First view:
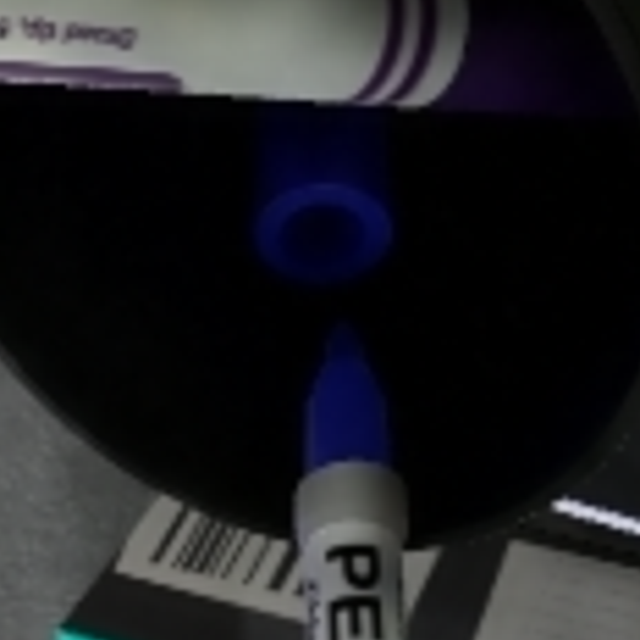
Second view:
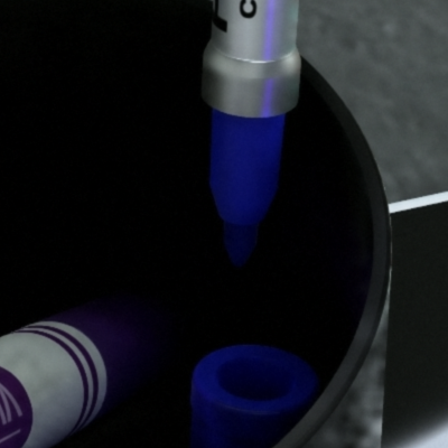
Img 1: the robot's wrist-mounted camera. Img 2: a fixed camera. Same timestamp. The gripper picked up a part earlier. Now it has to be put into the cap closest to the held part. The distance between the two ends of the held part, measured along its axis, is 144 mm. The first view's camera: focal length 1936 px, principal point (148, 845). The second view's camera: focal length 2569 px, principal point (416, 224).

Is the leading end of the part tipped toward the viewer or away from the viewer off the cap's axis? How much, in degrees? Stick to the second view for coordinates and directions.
Toward, 1 deg
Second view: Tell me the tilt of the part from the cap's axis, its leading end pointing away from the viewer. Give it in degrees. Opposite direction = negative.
-1
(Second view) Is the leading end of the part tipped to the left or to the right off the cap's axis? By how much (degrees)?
Right, 1 deg
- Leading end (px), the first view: (342, 324)
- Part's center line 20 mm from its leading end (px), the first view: (349, 472)
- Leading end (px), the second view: (238, 263)
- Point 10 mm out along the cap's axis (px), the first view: (323, 304)
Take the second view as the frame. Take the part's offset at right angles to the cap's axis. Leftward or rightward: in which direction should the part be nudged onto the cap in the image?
Rightward
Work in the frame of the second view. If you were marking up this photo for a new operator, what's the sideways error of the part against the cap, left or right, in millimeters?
Left, 3.4 mm
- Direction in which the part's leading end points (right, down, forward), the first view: [0.01, -0.89, 0.45]
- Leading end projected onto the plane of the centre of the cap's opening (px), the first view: (340, 216)
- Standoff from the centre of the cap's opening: 15.7 mm
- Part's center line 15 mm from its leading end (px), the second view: (245, 155)
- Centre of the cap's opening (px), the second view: (256, 377)
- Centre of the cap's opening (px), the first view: (322, 236)
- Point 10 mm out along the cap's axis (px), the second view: (262, 310)
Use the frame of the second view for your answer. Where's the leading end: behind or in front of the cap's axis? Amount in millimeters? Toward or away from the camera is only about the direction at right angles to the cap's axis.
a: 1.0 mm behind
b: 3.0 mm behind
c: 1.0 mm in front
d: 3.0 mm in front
a
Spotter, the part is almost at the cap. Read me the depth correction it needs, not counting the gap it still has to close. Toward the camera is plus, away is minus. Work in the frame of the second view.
+1.0 mm
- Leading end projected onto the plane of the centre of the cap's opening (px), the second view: (229, 371)
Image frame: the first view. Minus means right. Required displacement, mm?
2.0 mm
